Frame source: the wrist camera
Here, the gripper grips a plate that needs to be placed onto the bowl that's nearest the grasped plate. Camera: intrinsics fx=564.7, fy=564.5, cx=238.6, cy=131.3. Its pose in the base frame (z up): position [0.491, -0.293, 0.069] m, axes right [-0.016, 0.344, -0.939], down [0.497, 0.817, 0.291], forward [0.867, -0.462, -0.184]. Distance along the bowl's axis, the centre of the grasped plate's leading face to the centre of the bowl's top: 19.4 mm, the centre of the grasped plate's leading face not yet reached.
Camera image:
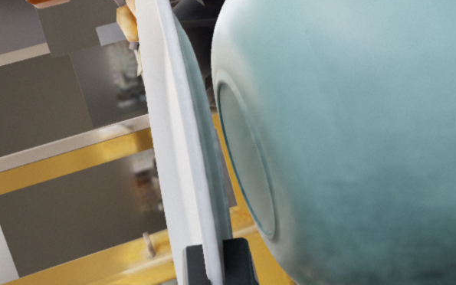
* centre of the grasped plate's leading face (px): (200, 178)
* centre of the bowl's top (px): (243, 158)
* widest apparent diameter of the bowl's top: 180 px
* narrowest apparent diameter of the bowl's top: 32 px
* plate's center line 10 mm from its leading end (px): (177, 182)
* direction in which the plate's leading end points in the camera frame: [0.97, -0.16, 0.20]
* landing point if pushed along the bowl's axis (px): (243, 164)
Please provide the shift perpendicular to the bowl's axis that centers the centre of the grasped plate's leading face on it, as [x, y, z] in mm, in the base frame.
[-3.0, -1.3, 0.0]
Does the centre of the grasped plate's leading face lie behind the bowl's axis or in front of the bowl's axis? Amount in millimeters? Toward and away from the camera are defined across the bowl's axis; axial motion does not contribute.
Hard to tell from this view: somewhere between 2 mm in front and 8 mm behind. I'd look again from closer, or from another side.
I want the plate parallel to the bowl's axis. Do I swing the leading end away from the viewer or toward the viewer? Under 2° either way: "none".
none
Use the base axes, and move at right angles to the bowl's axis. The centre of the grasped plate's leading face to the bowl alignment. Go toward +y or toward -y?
-y
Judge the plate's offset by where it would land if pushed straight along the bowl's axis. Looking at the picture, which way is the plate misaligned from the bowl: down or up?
Down
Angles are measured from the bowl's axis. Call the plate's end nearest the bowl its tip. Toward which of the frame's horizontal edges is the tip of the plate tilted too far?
Toward the bottom edge
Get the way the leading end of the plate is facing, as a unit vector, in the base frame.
[0.07, 0.11, -0.99]
